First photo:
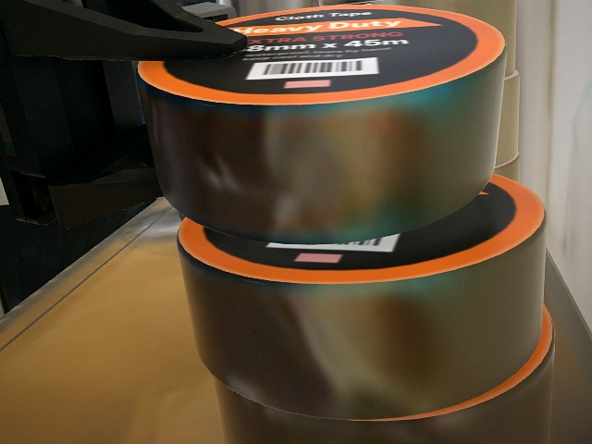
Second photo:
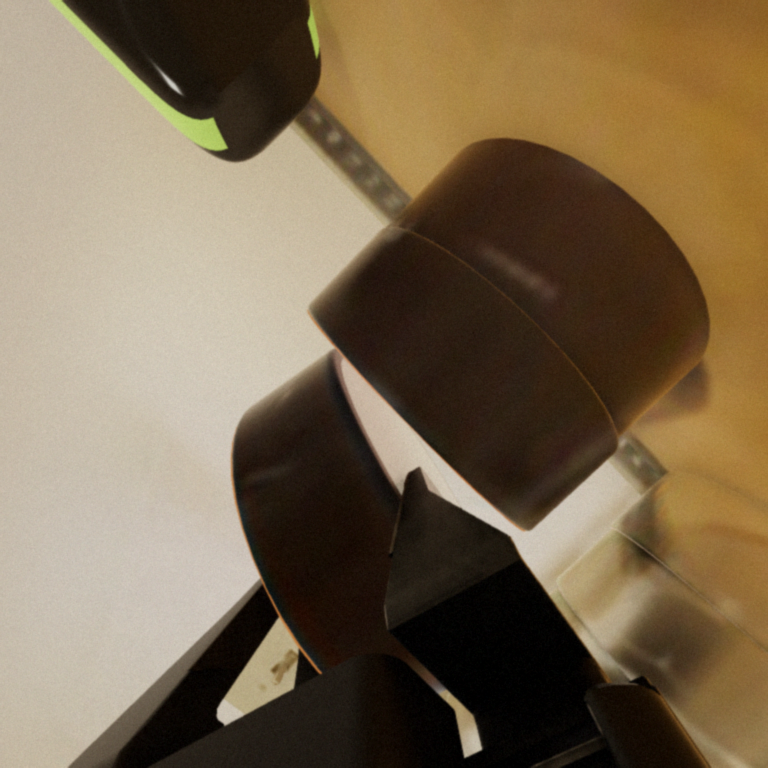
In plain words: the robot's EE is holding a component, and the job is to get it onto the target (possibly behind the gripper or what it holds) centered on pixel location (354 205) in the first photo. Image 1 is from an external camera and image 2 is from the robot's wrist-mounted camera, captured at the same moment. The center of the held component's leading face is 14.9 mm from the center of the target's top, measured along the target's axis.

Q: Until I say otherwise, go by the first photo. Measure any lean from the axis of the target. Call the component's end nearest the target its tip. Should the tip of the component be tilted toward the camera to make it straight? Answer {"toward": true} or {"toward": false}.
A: {"toward": true}
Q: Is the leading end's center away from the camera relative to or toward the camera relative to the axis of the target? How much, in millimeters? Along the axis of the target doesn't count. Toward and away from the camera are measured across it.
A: 21.4 mm away
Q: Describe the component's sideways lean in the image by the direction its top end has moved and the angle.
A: Right, 1.6°
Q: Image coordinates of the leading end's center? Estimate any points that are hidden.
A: (323, 155)
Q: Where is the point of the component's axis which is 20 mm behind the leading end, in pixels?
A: (320, 108)
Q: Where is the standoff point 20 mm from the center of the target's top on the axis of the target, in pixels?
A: (350, 153)
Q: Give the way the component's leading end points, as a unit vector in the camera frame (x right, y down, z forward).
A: [0.08, 0.86, 0.51]
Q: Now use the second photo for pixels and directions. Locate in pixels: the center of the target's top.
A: (413, 412)
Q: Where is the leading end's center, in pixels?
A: (423, 474)
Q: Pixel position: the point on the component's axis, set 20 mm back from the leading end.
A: (385, 498)
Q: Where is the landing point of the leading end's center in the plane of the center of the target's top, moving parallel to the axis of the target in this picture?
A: (448, 450)
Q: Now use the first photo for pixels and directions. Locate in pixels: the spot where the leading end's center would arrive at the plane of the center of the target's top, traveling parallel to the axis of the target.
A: (326, 191)
